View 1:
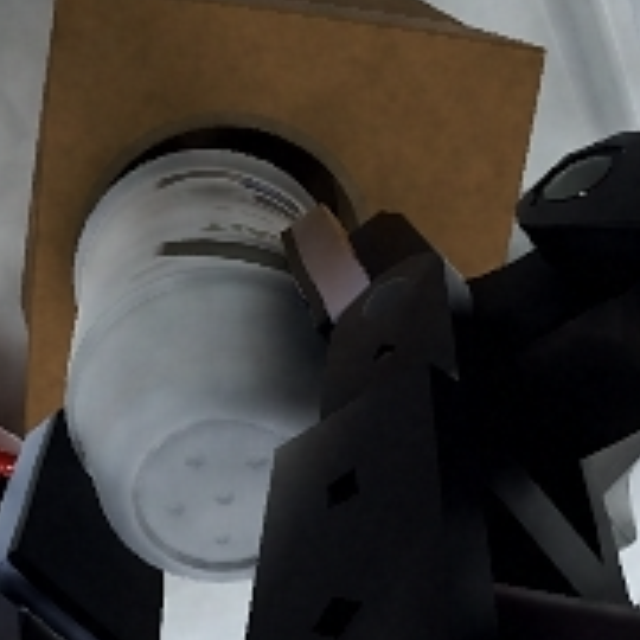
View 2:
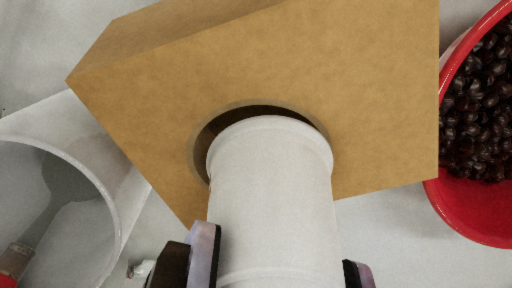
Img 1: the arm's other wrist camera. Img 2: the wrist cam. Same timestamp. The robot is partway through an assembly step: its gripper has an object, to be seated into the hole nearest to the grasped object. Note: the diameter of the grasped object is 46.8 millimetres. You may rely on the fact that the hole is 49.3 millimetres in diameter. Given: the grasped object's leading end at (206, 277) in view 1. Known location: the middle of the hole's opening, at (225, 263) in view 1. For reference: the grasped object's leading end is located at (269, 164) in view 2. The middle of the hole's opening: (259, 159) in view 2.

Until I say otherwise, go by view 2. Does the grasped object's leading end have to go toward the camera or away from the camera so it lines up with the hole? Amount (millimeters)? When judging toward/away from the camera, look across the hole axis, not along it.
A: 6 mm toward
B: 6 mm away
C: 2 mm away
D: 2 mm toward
D

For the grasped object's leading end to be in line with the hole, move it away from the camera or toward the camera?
Toward

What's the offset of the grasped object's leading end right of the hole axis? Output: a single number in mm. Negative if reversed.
4

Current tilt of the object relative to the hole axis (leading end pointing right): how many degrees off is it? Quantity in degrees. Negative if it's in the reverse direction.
1.5
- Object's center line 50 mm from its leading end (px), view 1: (216, 404)
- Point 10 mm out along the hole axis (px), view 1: (227, 282)
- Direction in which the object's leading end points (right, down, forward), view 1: [-0.07, -0.22, 0.97]
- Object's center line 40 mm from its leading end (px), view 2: (271, 262)
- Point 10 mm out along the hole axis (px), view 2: (260, 179)
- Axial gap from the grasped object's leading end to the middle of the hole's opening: 1 mm
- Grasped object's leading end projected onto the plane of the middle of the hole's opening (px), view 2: (269, 163)
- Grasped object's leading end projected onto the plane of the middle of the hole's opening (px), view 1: (206, 276)

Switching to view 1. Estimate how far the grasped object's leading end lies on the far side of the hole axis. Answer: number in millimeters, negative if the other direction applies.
2

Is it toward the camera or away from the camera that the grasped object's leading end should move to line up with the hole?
Toward

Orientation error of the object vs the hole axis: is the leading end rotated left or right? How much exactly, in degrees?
Left, 0.7°

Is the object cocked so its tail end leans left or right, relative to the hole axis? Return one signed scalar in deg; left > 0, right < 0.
-0.7
